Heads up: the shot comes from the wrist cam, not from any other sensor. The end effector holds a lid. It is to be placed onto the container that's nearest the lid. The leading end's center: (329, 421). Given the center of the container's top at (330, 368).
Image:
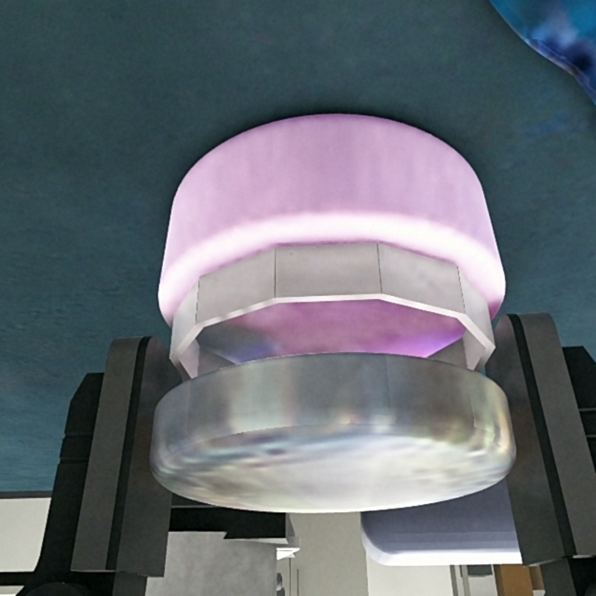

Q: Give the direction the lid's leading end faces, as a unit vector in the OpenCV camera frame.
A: [-0.02, -0.87, 0.49]

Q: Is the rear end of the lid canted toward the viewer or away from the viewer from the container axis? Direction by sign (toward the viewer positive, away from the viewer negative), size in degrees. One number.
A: 1

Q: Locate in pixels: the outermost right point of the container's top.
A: (489, 363)

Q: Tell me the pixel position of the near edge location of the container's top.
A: (328, 293)

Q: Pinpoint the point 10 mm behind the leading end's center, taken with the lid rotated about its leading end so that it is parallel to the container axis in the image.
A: (332, 479)

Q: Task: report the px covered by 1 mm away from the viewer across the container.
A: 2.1

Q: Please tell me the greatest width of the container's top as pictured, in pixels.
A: 320 px

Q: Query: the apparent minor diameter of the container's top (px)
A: 118 px

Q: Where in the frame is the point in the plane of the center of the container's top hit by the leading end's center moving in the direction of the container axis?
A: (328, 381)

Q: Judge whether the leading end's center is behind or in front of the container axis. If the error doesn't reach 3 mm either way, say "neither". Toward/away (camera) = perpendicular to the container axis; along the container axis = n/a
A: Behind

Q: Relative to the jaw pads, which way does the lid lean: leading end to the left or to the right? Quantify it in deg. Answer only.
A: 0°

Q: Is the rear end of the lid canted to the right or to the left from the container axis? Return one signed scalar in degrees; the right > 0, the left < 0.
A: 1

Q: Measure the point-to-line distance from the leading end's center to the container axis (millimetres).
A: 6 mm
